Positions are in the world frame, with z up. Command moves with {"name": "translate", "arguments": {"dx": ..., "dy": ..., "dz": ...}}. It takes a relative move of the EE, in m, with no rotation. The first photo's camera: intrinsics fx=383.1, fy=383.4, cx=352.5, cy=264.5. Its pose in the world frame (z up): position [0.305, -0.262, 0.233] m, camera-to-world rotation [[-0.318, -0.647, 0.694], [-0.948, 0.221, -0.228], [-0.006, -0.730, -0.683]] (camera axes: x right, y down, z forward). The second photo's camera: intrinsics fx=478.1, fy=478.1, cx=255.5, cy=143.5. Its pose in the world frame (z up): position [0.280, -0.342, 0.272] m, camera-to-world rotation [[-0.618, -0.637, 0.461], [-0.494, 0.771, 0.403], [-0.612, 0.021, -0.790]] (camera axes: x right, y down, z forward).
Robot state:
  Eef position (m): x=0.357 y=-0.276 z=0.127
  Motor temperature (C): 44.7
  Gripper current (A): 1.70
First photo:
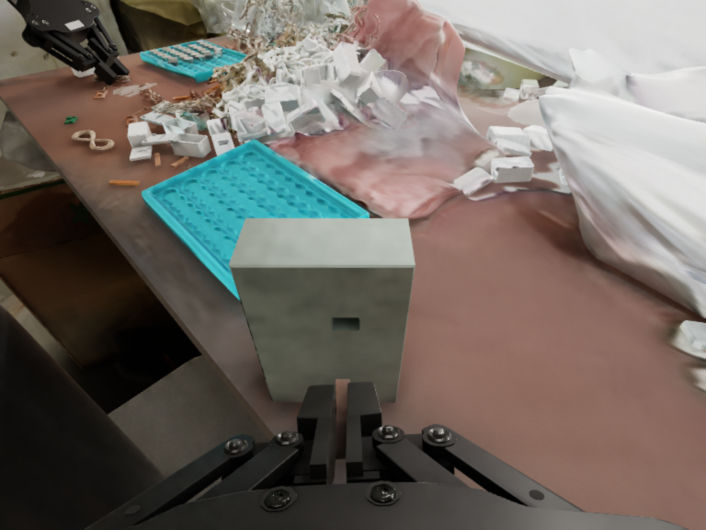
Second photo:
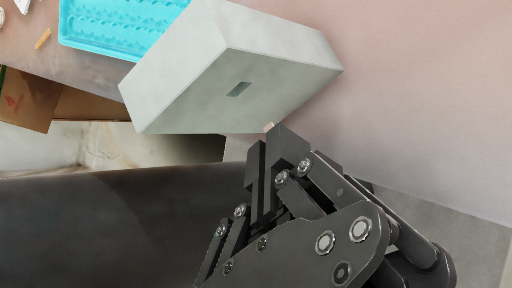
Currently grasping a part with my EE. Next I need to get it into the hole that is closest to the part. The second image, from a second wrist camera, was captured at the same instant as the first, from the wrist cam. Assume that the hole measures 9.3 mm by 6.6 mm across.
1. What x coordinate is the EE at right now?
0.357 m

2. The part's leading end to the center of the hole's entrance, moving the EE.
{"name": "translate", "arguments": {"dx": 0.014, "dy": -0.005, "dz": 0.007}}

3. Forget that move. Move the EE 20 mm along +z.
{"name": "translate", "arguments": {"dx": 0.000, "dy": 0.000, "dz": 0.020}}

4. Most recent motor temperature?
44.7 C
